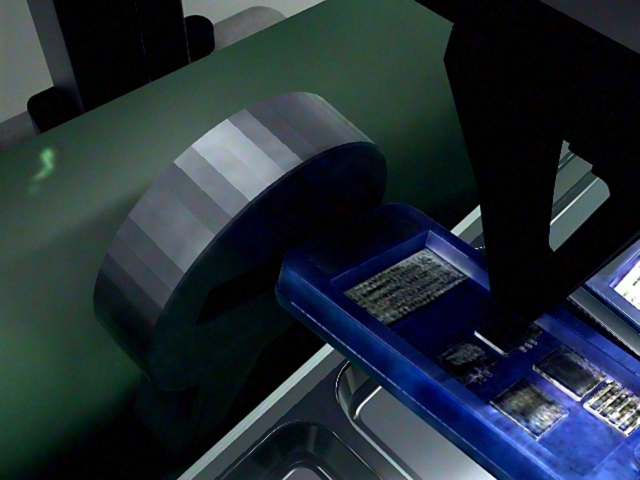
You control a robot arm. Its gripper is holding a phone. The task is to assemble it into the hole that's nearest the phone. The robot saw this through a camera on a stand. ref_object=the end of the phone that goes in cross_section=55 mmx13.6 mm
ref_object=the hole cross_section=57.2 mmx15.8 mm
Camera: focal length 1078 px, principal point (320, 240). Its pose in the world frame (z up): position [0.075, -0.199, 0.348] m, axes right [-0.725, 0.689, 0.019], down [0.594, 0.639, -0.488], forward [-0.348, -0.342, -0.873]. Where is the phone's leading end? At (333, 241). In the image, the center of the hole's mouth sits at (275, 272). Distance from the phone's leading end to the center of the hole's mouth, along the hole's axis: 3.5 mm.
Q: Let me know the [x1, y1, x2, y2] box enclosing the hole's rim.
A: [193, 219, 349, 330]

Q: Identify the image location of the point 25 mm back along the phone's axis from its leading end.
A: (399, 289)

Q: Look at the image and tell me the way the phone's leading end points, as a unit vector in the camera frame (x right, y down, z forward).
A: [-0.71, -0.53, 0.47]

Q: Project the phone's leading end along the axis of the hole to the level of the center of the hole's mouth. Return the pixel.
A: (325, 233)

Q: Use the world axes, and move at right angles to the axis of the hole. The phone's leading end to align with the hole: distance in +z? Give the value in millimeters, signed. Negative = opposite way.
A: +1.6

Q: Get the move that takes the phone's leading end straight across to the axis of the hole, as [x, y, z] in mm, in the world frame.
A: [19.3, 0.0, 1.6]

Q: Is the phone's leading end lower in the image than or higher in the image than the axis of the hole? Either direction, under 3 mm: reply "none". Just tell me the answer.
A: higher

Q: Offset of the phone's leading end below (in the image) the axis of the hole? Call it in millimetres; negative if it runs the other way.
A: -17.5

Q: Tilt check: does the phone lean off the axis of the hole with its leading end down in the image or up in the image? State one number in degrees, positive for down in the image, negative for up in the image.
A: +5

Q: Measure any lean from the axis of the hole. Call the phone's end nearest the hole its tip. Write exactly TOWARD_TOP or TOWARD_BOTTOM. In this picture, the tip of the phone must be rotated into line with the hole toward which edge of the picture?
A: TOWARD_TOP

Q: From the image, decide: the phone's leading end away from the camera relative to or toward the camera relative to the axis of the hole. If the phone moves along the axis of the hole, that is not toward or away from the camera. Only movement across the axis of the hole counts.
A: away

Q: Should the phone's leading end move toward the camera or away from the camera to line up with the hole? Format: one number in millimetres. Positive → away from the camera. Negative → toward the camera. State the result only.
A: -8.2

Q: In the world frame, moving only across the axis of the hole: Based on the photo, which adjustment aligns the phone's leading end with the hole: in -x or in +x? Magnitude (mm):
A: 19.3 mm +x

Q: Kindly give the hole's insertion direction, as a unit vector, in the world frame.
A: [0.00, -1.00, 0.00]

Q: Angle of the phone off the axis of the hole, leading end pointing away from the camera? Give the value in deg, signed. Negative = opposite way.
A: +8

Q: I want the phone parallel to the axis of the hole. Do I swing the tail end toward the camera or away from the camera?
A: away

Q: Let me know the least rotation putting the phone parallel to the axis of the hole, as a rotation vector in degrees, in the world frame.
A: [-9, 0, -2]
